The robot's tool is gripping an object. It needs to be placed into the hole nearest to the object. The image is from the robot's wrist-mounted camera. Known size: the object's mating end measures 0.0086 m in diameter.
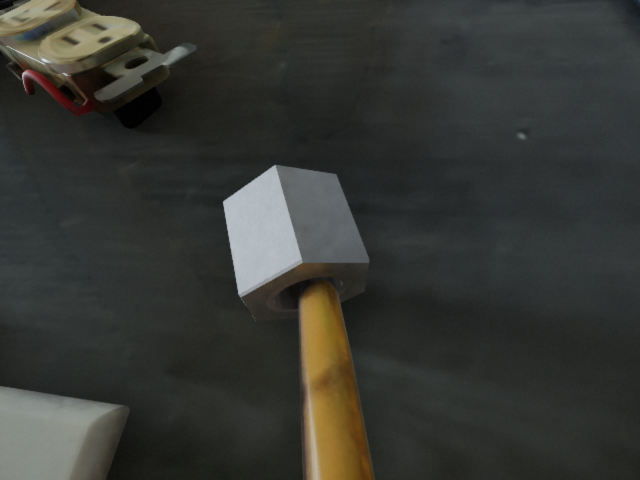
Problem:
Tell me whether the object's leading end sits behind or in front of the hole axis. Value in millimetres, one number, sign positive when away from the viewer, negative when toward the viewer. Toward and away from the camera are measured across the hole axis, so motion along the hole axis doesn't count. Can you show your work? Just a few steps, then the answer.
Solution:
Leading end at (317, 290), hole at (308, 294)
Gap along the axis ≈ 1.3 mm
Pushed straight in, it lands at (316, 284)
Its miss has a component of 7.1 px toward the viewer
Scale that way ≈ 1.94 px/mm
Offset = 7.1 / 1.94 = 3.7 mm
Answer: -3.7
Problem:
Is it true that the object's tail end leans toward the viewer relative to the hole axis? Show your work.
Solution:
If it were straight, the object would be seen about 68° from end-on
It's seen about 50° from end-on
Its tail end leans 68 - 50 = 18° toward the viewer, so its leading end points away from the viewer
Answer: Yes
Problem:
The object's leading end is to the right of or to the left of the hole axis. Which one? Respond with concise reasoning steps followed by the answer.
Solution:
Leading end at (317, 290), hole at (308, 294)
Gap along the axis ≈ 1.3 mm
Pushed straight in, it lands at (316, 284)
Its miss has a component of 9.7 px to the right
Scale that way ≈ 5.05 px/mm
Offset = 9.7 / 5.05 = 1.9 mm
Answer: Right
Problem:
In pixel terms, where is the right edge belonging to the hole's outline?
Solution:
(343, 284)
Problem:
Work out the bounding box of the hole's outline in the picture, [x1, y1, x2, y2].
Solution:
[273, 277, 342, 309]
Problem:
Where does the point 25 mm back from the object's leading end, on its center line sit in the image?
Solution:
(333, 426)
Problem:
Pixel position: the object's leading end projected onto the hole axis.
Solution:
(310, 300)
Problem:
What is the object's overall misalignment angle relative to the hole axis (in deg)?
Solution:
20 degrees
